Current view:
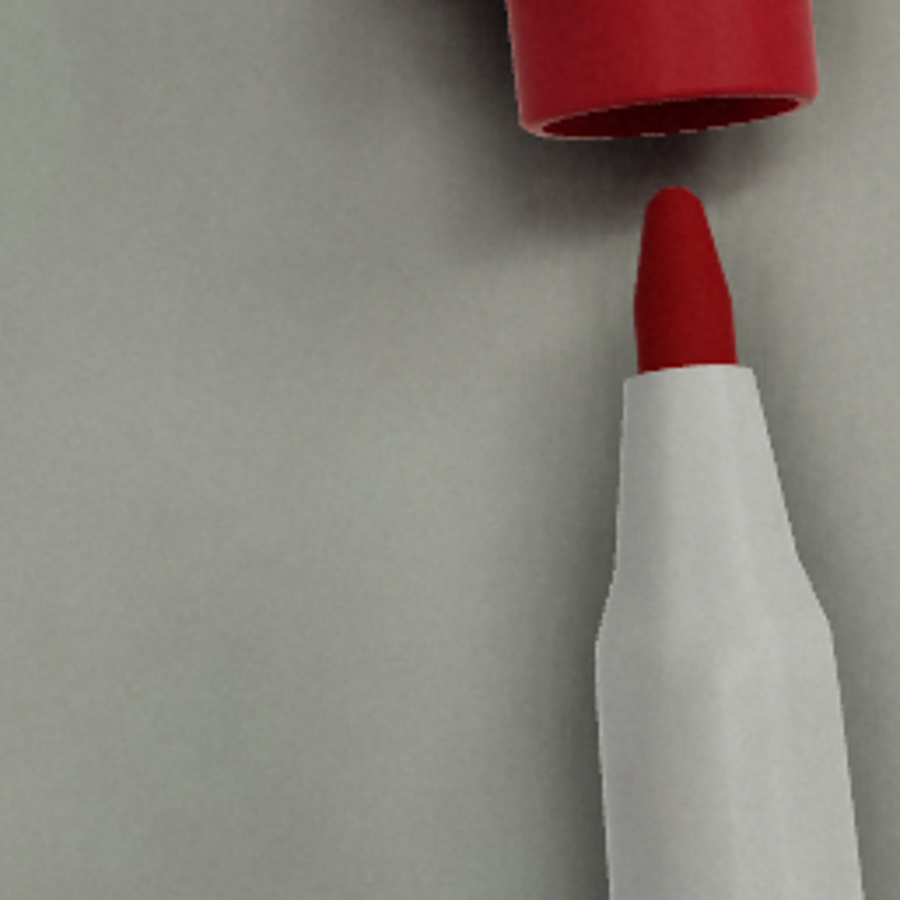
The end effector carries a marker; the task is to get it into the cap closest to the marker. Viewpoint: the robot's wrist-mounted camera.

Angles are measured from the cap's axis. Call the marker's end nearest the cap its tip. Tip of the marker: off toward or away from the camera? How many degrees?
Away, 7°

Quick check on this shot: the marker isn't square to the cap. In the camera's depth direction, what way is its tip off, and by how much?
Away from the camera, 7°

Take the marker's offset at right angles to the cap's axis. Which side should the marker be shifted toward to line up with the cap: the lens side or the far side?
the far side

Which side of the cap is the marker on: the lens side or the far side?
the lens side
